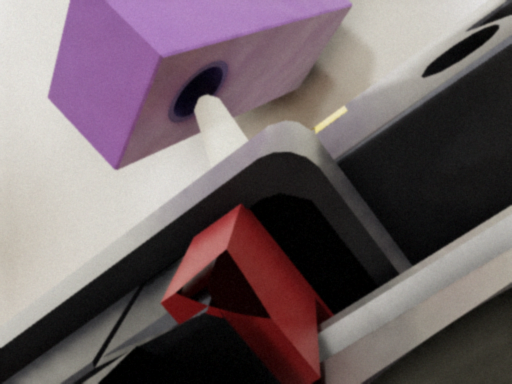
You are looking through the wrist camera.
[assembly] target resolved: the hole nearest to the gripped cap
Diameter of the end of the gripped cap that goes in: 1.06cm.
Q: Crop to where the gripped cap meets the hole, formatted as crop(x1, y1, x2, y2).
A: crop(130, 0, 270, 140)
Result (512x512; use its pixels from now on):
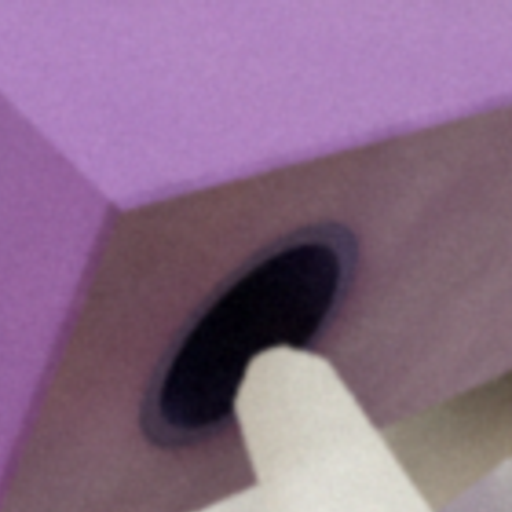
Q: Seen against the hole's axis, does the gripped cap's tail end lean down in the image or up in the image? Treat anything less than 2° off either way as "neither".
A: down
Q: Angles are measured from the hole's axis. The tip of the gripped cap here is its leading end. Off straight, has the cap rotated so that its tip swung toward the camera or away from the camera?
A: Away from the camera
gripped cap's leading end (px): (269, 360)
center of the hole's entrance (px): (251, 338)
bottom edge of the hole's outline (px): (168, 424)
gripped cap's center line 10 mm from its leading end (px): (335, 494)
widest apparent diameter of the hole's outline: 239 px
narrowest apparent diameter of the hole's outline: 94 px
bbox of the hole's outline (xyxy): [160, 244, 339, 428]
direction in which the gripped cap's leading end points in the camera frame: [-0.43, -0.87, 0.23]
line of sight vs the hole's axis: 67.2°
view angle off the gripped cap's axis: 65.3°
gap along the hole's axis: 2.0 mm
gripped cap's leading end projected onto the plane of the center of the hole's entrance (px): (247, 339)
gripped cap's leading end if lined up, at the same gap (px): (273, 359)
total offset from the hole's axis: 0.5 mm
